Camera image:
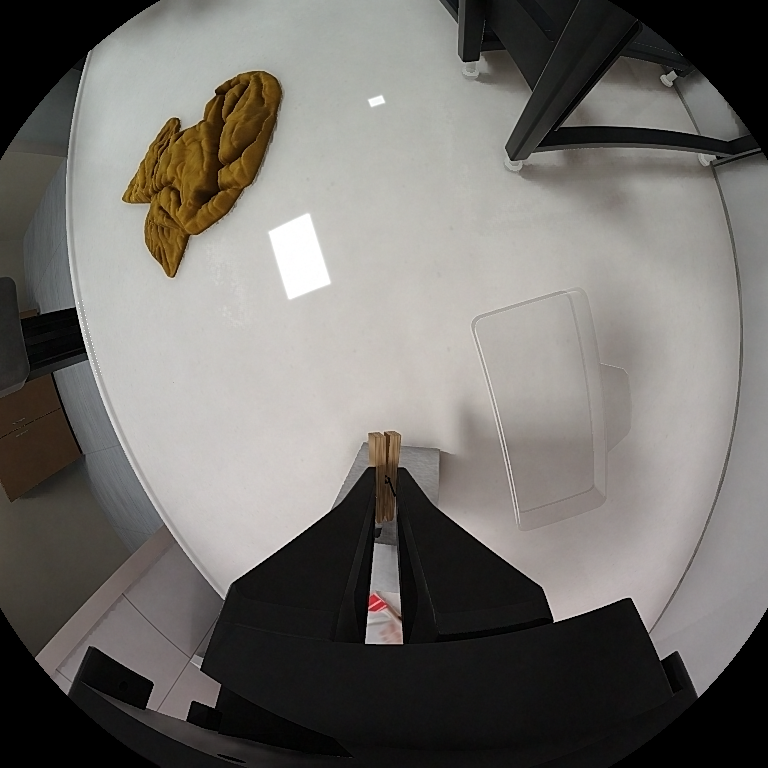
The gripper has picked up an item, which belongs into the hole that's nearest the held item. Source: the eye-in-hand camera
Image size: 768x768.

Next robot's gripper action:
Tilt the item's rear end 11° toward the camera, pivoting on its leading end. Turn it 32° clockwise, as seen from its rear end. Move the item 0.51 cm left. Then guide it straight in.

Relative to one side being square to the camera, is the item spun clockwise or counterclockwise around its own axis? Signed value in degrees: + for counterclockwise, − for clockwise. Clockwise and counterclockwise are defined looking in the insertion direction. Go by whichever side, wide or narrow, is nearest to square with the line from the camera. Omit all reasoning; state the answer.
24

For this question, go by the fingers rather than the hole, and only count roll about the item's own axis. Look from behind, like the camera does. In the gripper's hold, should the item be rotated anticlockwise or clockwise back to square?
It should be rotated clockwise by 23 degrees.

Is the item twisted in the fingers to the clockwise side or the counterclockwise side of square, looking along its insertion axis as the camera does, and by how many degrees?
the counterclockwise side, 23 degrees

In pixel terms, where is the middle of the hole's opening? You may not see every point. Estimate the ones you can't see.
[369, 529]

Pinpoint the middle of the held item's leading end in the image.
[381, 518]

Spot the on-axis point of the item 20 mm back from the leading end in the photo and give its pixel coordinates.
[383, 474]

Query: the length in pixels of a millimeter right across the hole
2.4

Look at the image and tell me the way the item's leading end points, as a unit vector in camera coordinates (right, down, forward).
[-0.04, 0.99, 0.11]

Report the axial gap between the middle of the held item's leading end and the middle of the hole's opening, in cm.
0.66

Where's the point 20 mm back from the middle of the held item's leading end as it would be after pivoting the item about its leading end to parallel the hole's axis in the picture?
[382, 479]

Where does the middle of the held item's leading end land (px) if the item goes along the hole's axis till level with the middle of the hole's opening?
[381, 529]
